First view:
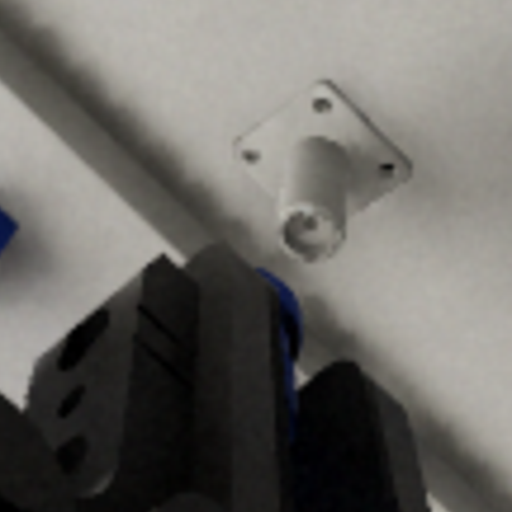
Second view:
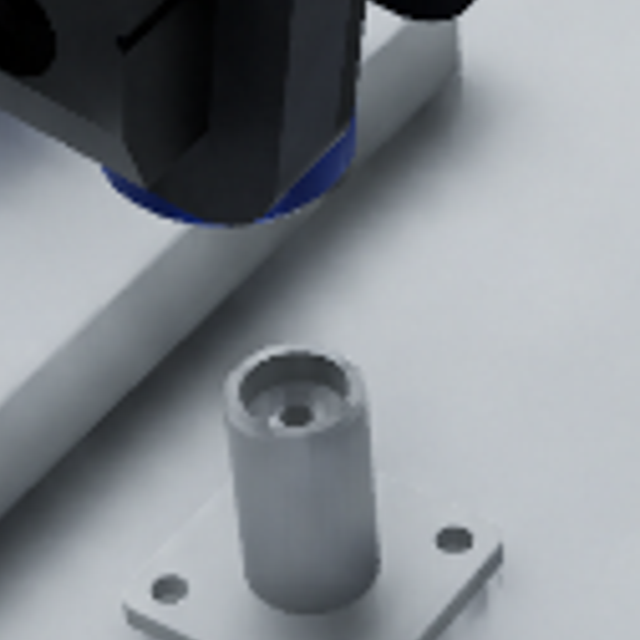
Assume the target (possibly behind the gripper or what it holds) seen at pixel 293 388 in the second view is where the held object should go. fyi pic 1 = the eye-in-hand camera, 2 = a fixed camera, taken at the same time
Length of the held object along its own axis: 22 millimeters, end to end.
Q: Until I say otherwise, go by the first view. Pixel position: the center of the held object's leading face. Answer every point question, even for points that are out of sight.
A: [236, 316]

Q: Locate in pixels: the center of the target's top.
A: [309, 235]

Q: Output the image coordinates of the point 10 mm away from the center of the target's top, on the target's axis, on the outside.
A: [300, 292]

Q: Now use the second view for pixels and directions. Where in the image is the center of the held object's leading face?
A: [225, 142]

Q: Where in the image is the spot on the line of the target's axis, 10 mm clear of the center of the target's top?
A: [279, 255]

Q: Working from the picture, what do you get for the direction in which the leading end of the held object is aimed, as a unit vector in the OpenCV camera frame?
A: [0.11, 0.68, 0.72]

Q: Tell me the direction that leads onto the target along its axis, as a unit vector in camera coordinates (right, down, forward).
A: [0.16, 0.73, 0.66]

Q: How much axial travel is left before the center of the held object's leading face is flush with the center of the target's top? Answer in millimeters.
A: 13 mm

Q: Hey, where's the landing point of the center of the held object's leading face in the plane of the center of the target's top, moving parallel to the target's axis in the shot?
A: [246, 319]

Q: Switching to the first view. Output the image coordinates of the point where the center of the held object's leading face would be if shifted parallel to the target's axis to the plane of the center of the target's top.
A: [253, 239]

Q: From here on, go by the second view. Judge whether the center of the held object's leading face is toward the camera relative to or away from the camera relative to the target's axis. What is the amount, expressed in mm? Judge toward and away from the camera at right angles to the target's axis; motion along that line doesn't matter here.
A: away, 6 mm

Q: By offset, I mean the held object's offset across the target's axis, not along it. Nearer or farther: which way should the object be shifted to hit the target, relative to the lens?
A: Nearer

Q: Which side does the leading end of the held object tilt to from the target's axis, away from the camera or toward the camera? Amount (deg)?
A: away, 4°
